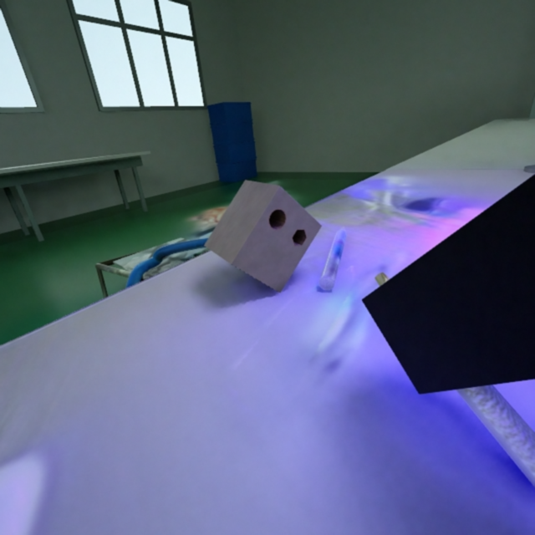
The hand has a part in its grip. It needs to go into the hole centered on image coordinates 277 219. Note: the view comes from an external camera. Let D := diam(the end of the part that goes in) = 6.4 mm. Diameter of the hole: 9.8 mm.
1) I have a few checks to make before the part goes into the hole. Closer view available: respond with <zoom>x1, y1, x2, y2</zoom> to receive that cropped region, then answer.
<zoom>220, 150, 430, 360</zoom>
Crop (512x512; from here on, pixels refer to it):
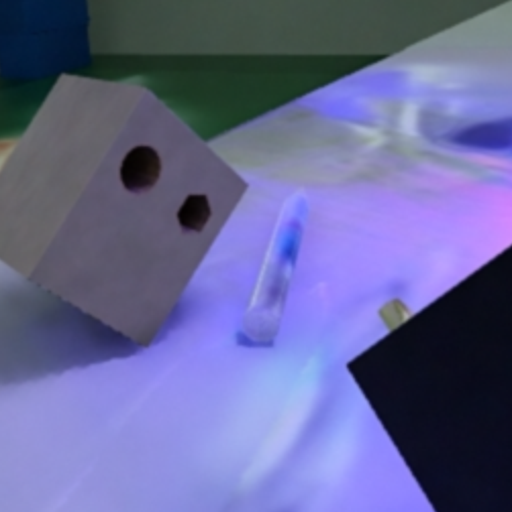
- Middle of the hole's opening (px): (140, 169)
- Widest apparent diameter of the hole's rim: 49 px
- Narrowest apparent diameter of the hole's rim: 39 px
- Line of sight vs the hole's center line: 36 degrees
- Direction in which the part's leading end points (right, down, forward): [-0.48, -0.76, 0.44]
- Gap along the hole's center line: 64.5 mm
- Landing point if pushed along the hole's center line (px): (121, 198)

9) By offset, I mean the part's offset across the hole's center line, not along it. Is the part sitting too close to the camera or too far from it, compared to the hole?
Too close

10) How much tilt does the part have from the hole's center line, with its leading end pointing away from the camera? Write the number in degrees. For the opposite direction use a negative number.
-16
